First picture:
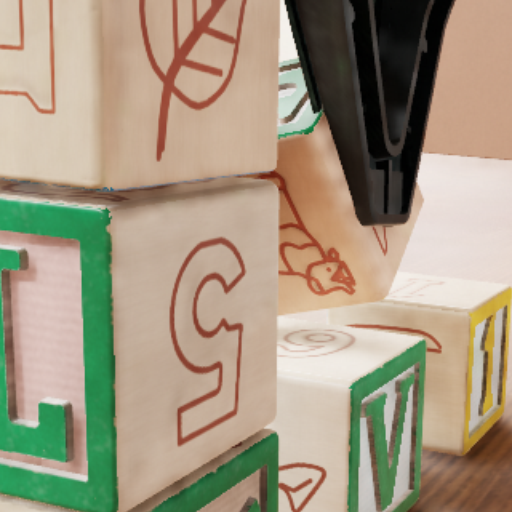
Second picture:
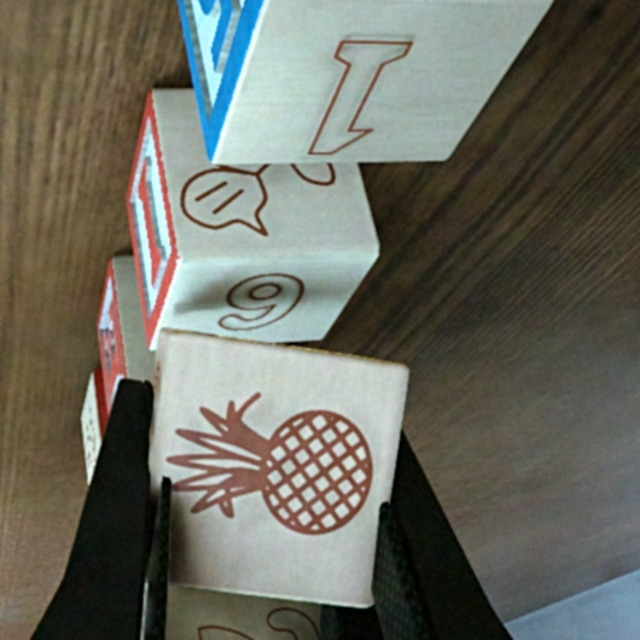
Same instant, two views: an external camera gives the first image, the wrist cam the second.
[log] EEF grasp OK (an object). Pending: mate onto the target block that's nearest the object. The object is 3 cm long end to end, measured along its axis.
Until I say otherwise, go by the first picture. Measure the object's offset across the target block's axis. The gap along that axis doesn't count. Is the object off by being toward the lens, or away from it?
Away from the lens, 11.8 mm.
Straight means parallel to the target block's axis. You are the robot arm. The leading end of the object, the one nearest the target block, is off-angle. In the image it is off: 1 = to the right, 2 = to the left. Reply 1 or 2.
1
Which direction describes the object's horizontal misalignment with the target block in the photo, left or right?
Right
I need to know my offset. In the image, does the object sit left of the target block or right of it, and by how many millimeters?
Right of it, 2.9 mm
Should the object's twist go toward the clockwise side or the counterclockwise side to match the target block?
clockwise
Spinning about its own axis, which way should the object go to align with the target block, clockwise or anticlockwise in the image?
It should go clockwise.
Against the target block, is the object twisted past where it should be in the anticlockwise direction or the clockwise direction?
anticlockwise
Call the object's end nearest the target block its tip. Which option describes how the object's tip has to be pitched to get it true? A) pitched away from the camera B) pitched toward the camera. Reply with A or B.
B
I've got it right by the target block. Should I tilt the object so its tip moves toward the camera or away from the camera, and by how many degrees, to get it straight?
Tip toward the camera, 20°
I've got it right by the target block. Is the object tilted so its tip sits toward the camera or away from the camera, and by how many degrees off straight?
Tip away from the camera, 20°
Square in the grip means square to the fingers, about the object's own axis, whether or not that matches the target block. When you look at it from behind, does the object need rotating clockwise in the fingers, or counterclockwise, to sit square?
clockwise
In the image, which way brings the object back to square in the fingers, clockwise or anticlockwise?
clockwise
